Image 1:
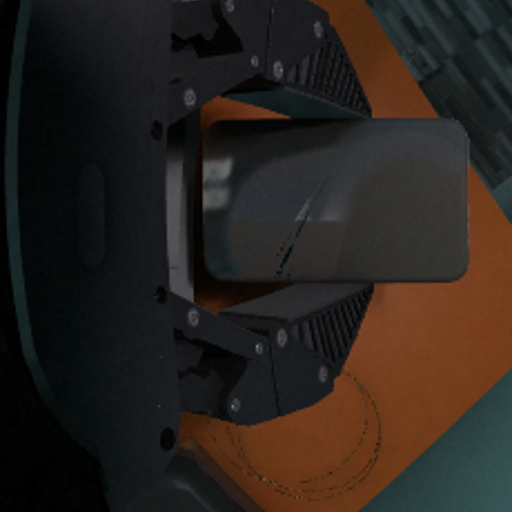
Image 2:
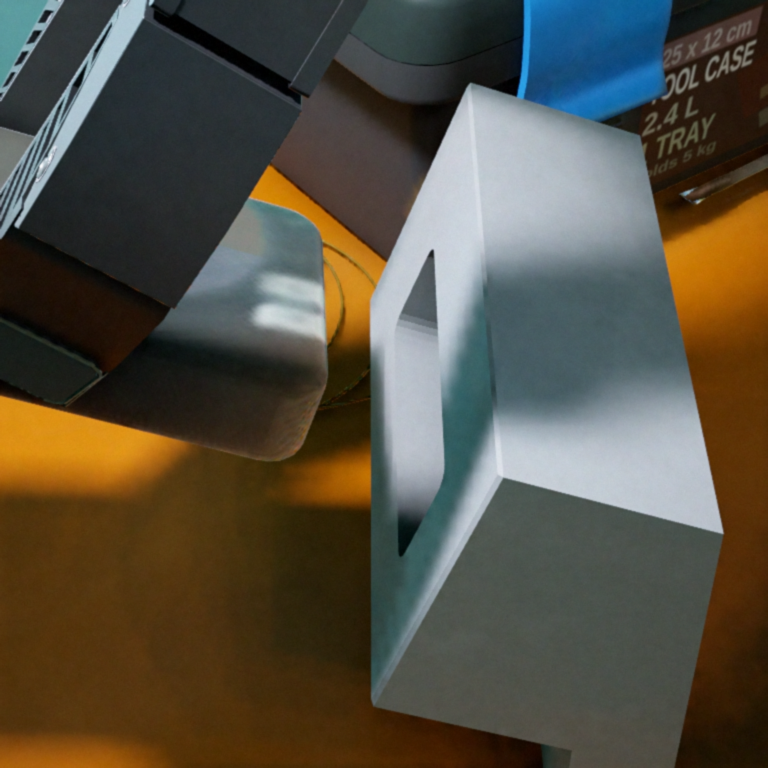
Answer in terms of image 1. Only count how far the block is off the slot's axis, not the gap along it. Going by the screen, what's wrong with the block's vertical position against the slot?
It's low
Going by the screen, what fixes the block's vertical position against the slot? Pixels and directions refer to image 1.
Bring it higher
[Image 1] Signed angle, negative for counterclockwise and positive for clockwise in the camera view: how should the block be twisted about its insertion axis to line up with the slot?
7.3°
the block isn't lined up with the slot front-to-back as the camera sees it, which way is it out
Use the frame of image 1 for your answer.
forward, toward the camera
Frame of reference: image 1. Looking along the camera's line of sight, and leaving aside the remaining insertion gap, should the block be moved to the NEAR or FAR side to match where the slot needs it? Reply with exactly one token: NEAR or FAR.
FAR
